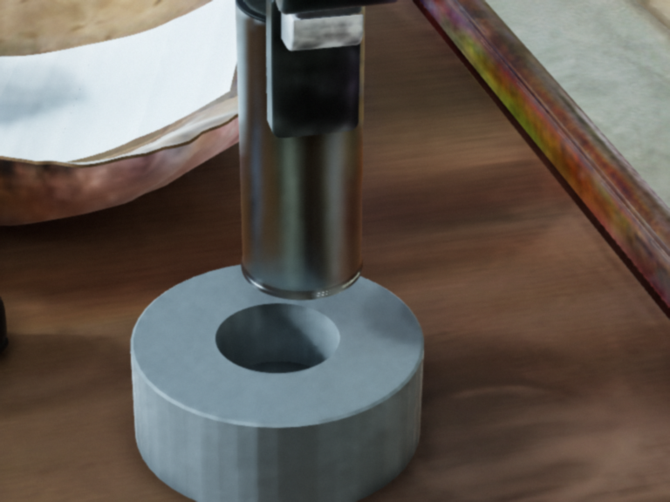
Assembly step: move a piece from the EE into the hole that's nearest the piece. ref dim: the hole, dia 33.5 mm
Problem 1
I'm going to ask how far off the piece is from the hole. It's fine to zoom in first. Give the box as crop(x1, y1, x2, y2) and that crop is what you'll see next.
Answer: crop(150, 50, 560, 460)
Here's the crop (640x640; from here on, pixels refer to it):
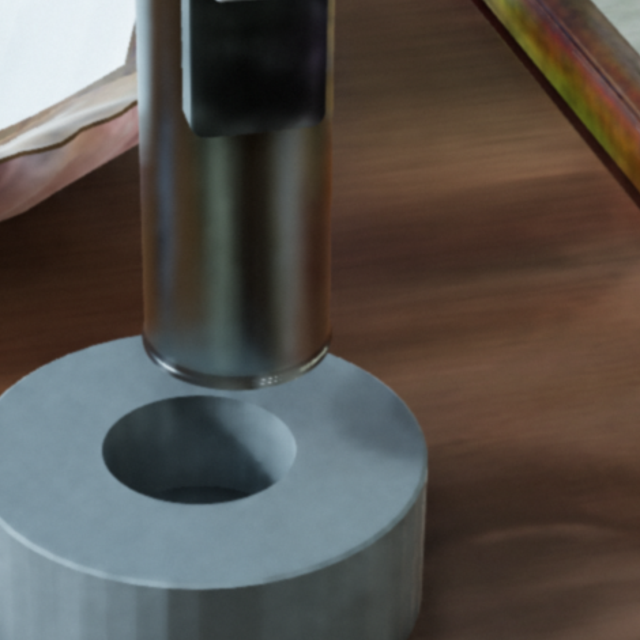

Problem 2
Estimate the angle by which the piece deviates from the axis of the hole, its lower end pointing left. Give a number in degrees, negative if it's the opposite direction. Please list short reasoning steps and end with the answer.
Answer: Lower end at (237,337)
30 mm back along its center line: (236,188)
If it were straight, that would be at (237,185)
The difference has a component of 1.7 px left
At about 5.99 px/mm, that's 1.7 / 5.99 = 0.3 mm
Its tail end leans asin(0.3 / 30) = 1° that way, so its lower end points right
So: -1

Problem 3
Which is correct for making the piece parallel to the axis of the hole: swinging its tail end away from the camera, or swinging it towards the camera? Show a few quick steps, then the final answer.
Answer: Lower end at (237,337)
30 mm back along its center line: (236,188)
If it were straight, that would be at (237,185)
The difference has a component of 3.0 px towards the camera
At about 2.88 px/mm, that's 3.0 / 2.88 = 1.0 mm
Its tail end leans asin(1.0 / 30) = 2° that way, so its lower end points away from the camera
So: Away

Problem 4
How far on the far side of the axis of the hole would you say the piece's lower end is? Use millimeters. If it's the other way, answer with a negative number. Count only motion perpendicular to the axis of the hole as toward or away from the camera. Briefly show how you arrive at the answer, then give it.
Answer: Lower end at (237,337), hole at (199,448)
Gap along the axis ≈ 16.6 mm
Pushed straight in, it lands at (237,417)
Its miss has a component of 31.1 px away from the camera
Scale that way ≈ 3.19 px/mm
Offset = 31.1 / 3.19 = 9.7 mm
So: +9.7
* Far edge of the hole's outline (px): (199,395)
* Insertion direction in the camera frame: [-0.01, 0.85, 0.52]
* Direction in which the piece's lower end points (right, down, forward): [0.00, 0.83, 0.55]
